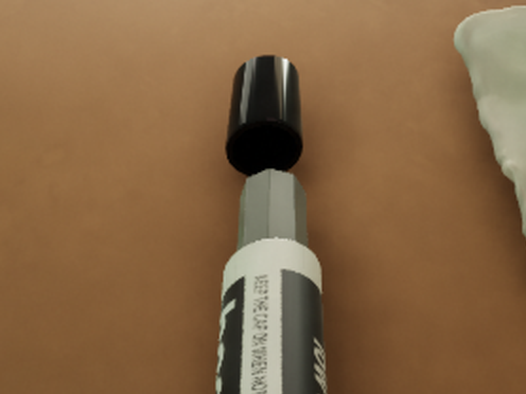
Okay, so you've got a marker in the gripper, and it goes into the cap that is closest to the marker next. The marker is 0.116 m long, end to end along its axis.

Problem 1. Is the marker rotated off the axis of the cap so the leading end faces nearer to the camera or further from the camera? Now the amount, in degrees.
8 degrees further
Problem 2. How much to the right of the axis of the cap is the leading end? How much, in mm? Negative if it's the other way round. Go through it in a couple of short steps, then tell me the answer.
Leading end at [272, 195], cap at [264, 149]
Gap along the axis ≈ 14.3 mm
Pushed straight in, it lands at [273, 149]
Its miss has a component of 9.3 px to the right
Scale that way ≈ 4.54 px/mm
Offset = 9.3 / 4.54 = 2.0 mm
So: +2.0
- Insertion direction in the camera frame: [0.04, -0.69, 0.72]
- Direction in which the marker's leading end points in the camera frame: [0.04, -0.59, 0.81]
